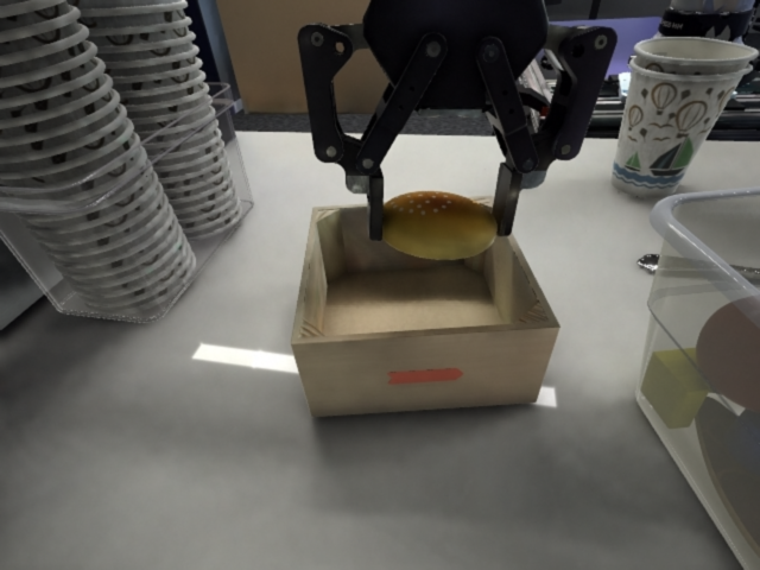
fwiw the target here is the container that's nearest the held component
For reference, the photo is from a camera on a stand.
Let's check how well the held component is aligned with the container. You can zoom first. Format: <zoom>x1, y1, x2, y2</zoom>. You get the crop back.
<zoom>270, 0, 720, 450</zoom>
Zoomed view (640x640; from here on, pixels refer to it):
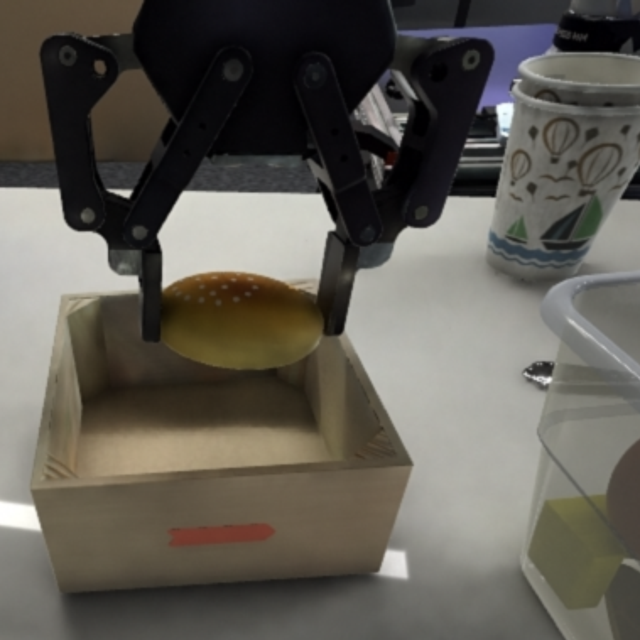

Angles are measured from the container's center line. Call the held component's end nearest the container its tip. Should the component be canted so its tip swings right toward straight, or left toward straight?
Right

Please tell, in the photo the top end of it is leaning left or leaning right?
right

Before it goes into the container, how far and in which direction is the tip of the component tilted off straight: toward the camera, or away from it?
5.7° toward the camera

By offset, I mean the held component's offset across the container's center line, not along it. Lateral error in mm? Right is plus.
14.1 mm

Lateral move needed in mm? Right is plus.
-14.1 mm

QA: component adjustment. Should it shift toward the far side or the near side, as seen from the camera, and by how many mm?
Near side, 5.4 mm

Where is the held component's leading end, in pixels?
(235, 328)

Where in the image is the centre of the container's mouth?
(201, 363)

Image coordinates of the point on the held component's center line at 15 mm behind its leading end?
(239, 295)

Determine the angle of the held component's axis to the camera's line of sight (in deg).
62.7 degrees

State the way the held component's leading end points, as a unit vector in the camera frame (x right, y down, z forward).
[-0.03, 0.82, 0.58]

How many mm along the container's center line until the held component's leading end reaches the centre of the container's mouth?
14.0 mm

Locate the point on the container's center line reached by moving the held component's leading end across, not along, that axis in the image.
(201, 335)

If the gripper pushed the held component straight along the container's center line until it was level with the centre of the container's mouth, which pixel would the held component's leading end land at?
(234, 355)

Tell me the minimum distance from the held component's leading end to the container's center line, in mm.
15.1 mm
